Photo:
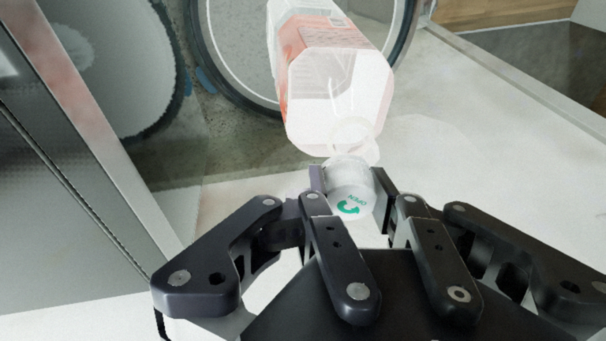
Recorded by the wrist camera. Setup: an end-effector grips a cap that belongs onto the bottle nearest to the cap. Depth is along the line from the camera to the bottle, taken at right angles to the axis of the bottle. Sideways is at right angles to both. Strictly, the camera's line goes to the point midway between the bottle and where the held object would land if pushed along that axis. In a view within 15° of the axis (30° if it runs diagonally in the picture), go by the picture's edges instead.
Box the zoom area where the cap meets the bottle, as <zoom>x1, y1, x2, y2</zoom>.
<zoom>260, 100, 390, 230</zoom>
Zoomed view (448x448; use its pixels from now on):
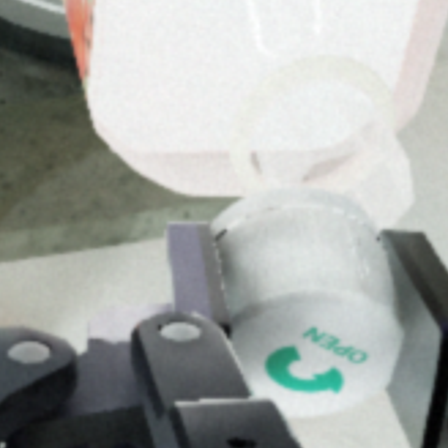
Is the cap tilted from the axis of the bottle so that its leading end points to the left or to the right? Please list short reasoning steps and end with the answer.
Leading end at (287, 255)
20 mm back along its center line: (300, 344)
If it were straight, that would be at (318, 341)
The difference has a component of 18.1 px to the left
At about 6.51 px/mm, that's 18.1 / 6.51 = 2.8 mm
Its back end leans asin(2.8 / 20) = 8° that way, so its leading end points to the right
Final answer: right
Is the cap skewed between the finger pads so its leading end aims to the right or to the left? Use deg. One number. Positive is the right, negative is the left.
0
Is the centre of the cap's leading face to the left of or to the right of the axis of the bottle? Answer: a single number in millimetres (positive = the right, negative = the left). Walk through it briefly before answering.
Leading end at (287, 255), bottle at (346, 201)
Gap along the axis ≈ 9.6 mm
Pushed straight on, it lands at (274, 219)
Its miss has a component of 73.9 px to the left
Scale that way ≈ 5.77 px/mm
Offset = 73.9 / 5.77 = 12.8 mm
Final answer: -12.8
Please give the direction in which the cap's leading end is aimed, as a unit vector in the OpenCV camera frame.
[0.00, -0.68, 0.74]
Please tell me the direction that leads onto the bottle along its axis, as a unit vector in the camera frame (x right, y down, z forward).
[-0.14, -0.65, 0.74]
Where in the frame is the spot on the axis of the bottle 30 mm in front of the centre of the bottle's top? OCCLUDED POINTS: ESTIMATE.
(402, 323)
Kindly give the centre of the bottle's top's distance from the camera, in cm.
18.2 cm
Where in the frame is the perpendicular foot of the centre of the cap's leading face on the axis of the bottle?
(363, 237)
